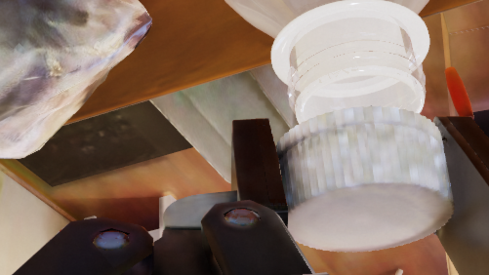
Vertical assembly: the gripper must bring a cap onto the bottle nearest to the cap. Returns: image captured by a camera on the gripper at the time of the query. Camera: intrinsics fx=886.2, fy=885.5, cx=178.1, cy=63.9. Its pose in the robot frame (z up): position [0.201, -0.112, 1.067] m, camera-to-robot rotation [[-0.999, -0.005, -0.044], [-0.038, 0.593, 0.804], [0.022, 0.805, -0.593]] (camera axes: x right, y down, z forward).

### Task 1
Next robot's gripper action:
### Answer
Move the cap 1.8 mm right and 5.2 mm away from the camera. Then guide it straight on.

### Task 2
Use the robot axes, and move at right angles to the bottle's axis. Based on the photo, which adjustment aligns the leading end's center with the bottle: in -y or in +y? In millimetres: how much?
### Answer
+y, 4.5 mm

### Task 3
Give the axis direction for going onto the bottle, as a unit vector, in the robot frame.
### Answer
[0.00, 0.00, -1.00]

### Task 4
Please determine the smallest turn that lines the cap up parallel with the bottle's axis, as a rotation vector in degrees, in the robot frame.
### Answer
[2, 0, 0]

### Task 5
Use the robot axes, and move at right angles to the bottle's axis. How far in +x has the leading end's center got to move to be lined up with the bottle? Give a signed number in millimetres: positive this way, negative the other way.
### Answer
-3.2

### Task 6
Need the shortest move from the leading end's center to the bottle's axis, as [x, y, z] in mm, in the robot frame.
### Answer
[-3.2, 4.5, 0.0]

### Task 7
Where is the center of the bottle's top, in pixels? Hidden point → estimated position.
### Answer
(359, 109)

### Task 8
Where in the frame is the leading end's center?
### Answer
(356, 147)

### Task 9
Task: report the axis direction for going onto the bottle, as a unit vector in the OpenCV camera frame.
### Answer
[-0.02, -0.80, 0.59]

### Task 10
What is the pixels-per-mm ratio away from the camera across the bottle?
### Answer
2.7

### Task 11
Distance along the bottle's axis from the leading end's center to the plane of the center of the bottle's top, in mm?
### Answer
11.4 mm

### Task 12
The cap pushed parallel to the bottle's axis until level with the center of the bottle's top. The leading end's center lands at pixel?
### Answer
(347, 96)
